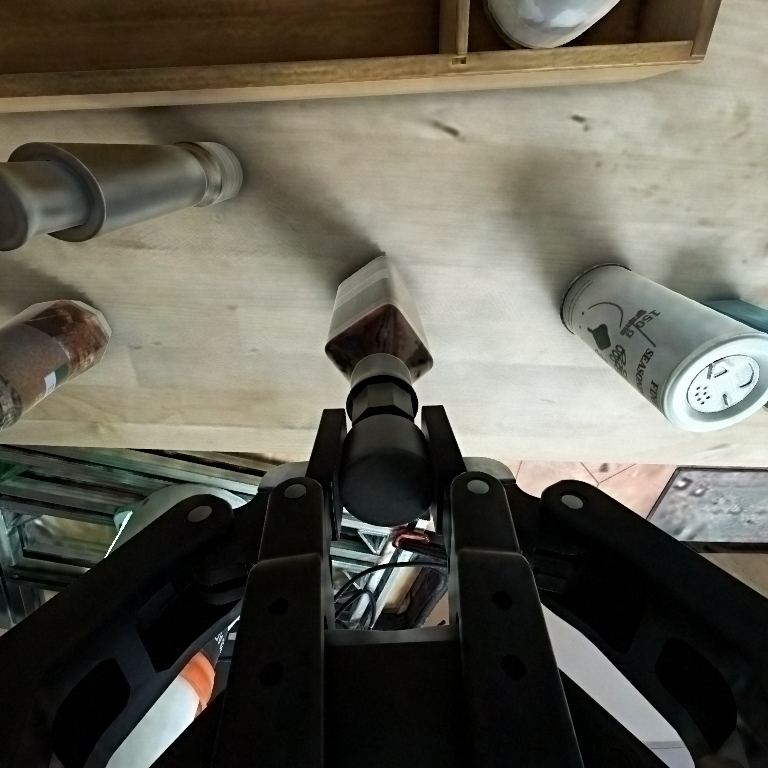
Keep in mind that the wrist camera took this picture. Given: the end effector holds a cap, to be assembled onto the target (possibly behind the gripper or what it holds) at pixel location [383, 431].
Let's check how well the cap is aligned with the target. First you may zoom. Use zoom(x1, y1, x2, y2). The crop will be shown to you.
zoom(310, 360, 480, 530)
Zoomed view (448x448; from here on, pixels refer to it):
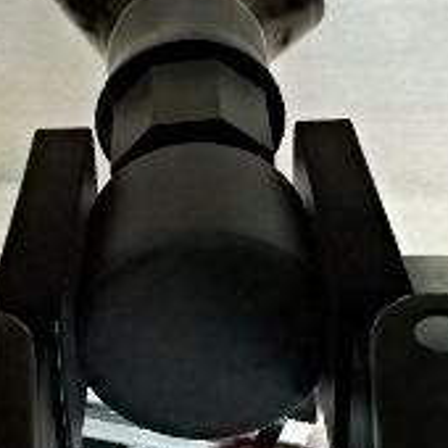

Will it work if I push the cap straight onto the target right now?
No. Tilt the cap's back end 5° away from the camera, pivoting on its leading end. Then slide it straight on.
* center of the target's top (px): (194, 188)
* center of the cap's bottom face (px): (198, 240)
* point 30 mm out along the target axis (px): (203, 372)
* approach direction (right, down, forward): [-0.03, -0.52, 0.86]
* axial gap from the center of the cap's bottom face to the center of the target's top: 10.1 mm
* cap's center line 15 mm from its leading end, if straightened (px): (203, 335)
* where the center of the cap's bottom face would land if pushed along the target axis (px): (196, 187)
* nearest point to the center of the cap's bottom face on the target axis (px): (197, 241)
